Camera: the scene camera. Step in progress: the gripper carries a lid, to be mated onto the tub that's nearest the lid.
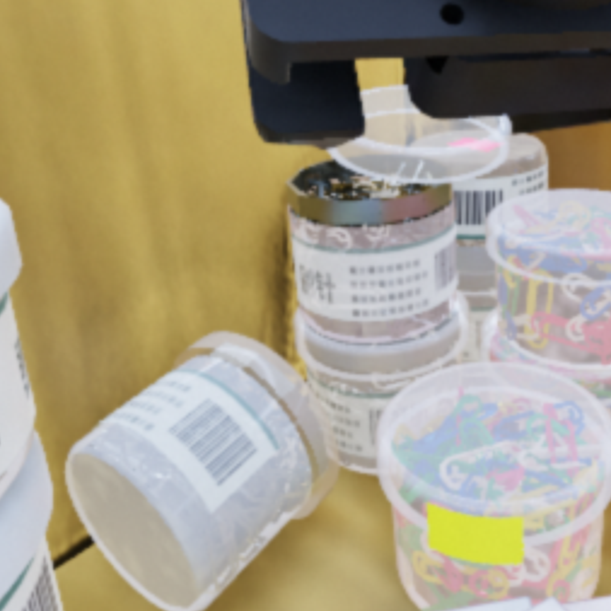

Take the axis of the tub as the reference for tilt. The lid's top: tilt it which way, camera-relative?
Away from the camera.
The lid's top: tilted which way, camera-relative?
Toward the camera.
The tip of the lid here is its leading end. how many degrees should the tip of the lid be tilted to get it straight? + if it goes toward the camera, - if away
+10°
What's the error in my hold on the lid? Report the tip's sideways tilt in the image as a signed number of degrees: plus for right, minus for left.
-4°
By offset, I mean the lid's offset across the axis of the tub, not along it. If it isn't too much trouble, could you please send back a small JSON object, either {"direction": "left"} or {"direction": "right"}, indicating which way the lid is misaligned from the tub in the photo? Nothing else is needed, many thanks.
{"direction": "right"}
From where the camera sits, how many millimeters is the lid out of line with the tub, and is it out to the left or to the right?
14.8 mm, to the right
